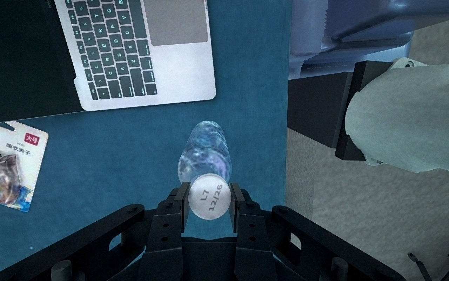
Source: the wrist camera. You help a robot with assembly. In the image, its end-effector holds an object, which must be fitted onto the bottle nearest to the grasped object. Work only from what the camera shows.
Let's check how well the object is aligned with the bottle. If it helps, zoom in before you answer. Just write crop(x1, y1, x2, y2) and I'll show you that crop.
crop(160, 130, 260, 230)
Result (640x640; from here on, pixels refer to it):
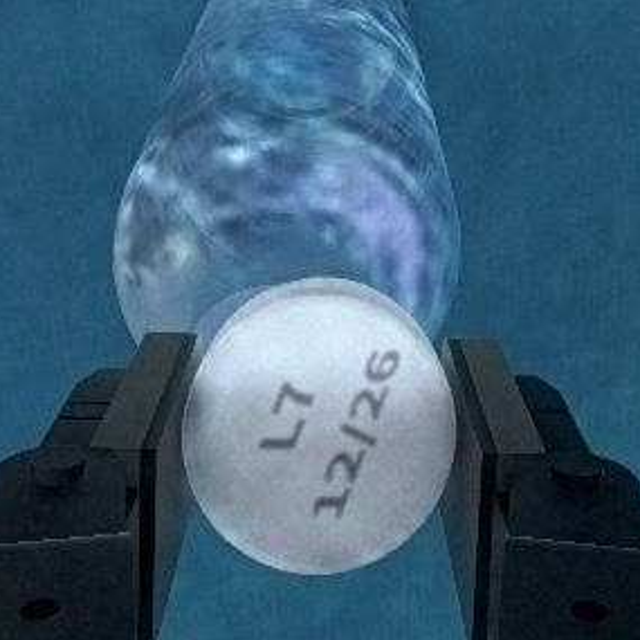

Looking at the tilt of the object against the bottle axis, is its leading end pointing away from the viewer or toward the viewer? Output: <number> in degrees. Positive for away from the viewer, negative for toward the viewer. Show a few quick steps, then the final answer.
Leading end at (320, 403)
10 mm back along its center line: (321, 418)
If it were straight, that would be at (320, 448)
The difference has a component of 26.8 px toward the viewer
At about 7.31 px/mm, that's 26.8 / 7.31 = 3.7 mm
Its back end leans asin(3.7 / 10) = 22° that way, so its leading end points away from the viewer
Answer: 22

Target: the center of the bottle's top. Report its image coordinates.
(278, 372)

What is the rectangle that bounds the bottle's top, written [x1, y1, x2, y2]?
[183, 285, 373, 455]

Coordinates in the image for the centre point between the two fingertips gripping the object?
(320, 426)

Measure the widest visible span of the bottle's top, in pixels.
194

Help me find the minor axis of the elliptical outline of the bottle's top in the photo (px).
169

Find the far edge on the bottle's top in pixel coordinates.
(276, 457)

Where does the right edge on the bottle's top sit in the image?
(375, 373)

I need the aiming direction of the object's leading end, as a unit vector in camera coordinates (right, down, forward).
[-0.09, 0.11, 0.99]

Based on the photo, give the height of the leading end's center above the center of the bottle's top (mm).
8.1

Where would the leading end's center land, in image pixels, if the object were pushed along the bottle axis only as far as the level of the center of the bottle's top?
(320, 370)

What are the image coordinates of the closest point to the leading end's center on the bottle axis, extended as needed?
(276, 404)
